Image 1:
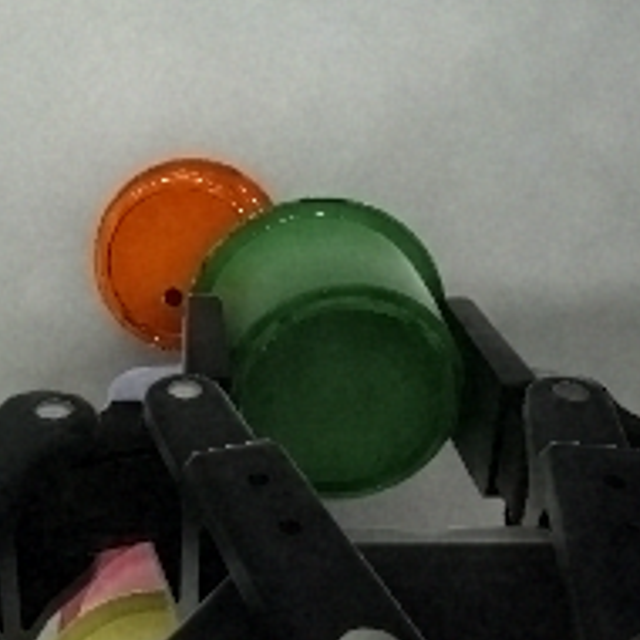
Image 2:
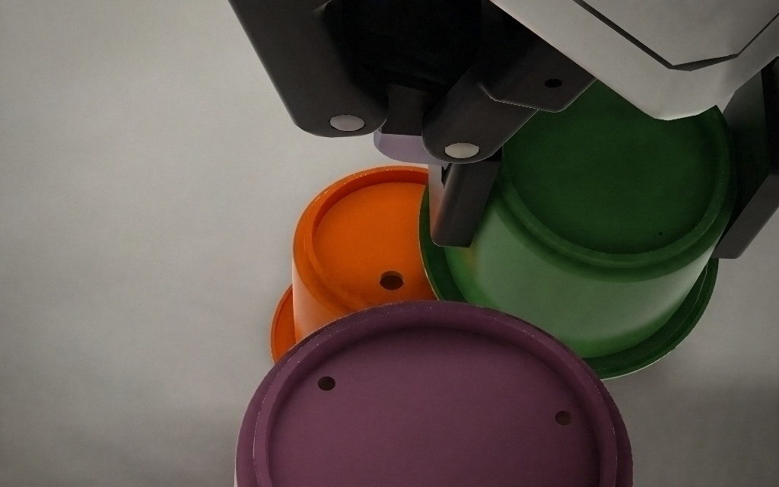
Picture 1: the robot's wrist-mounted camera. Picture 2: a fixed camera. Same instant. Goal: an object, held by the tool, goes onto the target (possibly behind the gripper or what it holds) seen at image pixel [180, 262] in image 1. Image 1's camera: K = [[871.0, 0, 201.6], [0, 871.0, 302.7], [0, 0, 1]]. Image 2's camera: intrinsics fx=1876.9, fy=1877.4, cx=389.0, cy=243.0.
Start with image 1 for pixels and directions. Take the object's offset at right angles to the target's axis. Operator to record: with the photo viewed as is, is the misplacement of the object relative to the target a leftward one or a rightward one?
Rightward

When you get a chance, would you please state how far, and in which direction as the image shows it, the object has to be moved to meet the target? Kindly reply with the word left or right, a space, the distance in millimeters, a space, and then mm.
left 29.4 mm

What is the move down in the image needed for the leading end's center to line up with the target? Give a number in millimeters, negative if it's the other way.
-11.4

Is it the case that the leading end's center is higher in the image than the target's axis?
no

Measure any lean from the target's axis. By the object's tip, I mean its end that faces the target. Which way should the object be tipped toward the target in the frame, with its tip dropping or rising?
dropping

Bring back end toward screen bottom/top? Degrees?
Toward screen top, 17°

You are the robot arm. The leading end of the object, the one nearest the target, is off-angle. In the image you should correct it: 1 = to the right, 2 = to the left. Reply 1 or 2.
1

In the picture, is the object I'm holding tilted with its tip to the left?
Yes

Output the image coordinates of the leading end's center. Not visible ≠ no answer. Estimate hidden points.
(313,319)

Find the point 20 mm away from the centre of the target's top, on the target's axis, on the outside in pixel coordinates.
(172,268)

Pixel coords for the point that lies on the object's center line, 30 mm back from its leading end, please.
(337,386)

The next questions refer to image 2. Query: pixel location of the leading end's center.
(567,240)

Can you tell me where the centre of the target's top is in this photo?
(401,235)

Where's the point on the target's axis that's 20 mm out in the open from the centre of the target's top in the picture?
(403,163)

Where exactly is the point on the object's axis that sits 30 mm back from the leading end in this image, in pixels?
(604,169)

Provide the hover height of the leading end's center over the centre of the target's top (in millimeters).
11.4 mm

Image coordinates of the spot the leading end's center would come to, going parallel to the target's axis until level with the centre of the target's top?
(562,279)

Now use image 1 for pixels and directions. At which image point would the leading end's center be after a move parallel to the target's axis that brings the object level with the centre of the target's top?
(310,313)

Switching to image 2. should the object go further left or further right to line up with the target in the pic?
further left

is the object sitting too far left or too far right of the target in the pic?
too far right
